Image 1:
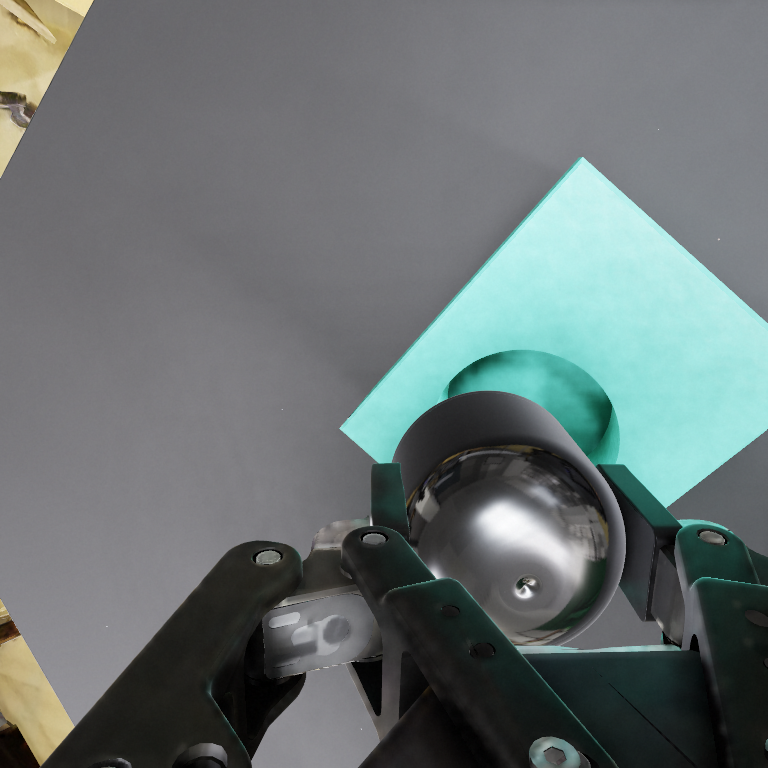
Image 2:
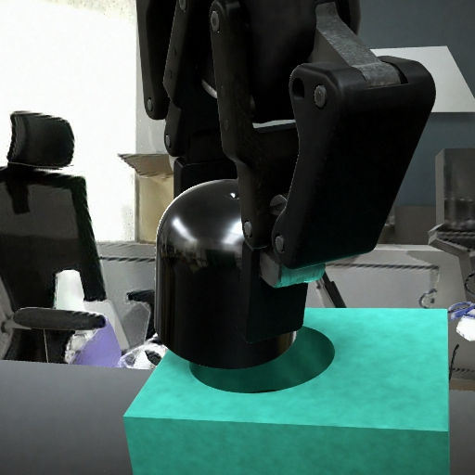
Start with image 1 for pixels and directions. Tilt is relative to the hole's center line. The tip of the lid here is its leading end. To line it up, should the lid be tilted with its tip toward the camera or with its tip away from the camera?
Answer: Tilt it 5° with its tip toward the camera.
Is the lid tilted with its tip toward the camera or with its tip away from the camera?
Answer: It's tilted 5° with its tip away from the camera.
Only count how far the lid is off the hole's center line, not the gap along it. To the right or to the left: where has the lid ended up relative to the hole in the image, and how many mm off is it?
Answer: To the left, 8.4 mm
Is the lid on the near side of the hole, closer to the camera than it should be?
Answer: No
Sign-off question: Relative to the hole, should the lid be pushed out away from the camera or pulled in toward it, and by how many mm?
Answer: In toward the camera, 9.6 mm
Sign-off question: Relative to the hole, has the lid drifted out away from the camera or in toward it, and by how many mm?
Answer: Out away from the camera, 9.6 mm
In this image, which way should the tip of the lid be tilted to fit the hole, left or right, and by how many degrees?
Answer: Right, 15 degrees
